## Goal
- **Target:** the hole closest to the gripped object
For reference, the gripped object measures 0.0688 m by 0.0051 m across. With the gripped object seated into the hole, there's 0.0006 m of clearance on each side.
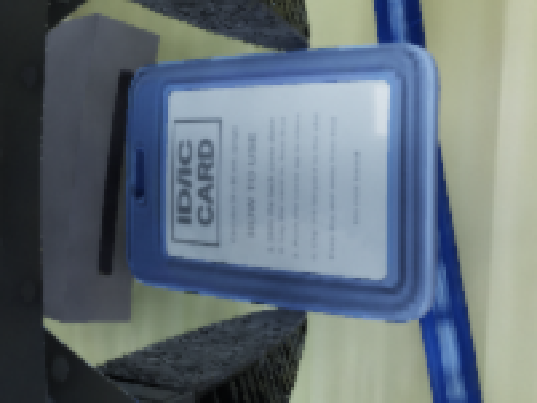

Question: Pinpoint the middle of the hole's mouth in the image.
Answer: [113, 171]

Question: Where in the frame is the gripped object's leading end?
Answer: [130, 174]

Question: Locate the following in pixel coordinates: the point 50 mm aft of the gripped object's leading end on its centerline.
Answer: [243, 178]

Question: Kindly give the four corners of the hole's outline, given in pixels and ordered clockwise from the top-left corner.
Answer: [120, 67], [134, 71], [112, 275], [97, 275]

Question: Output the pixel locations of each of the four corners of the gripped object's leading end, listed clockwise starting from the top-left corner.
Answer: [127, 78], [139, 80], [136, 267], [124, 269]

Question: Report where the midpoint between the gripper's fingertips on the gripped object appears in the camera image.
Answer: [303, 179]

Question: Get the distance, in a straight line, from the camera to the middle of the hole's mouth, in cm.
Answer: 26.4 cm

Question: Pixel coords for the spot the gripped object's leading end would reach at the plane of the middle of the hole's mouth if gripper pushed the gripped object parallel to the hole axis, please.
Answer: [103, 172]

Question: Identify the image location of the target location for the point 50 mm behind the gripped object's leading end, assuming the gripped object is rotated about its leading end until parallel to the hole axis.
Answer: [234, 178]

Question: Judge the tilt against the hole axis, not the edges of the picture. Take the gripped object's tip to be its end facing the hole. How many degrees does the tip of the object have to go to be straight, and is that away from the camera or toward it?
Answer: 4°, away from the camera

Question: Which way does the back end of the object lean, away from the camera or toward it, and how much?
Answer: Away from the camera, 4 degrees.

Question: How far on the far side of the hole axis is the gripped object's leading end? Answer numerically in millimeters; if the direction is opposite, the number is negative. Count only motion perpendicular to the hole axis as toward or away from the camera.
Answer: -4.2

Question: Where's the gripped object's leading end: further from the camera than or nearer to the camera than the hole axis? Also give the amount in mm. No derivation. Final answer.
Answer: nearer, 4.2 mm

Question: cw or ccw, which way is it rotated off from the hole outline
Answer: ccw

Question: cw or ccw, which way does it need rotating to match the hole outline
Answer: cw
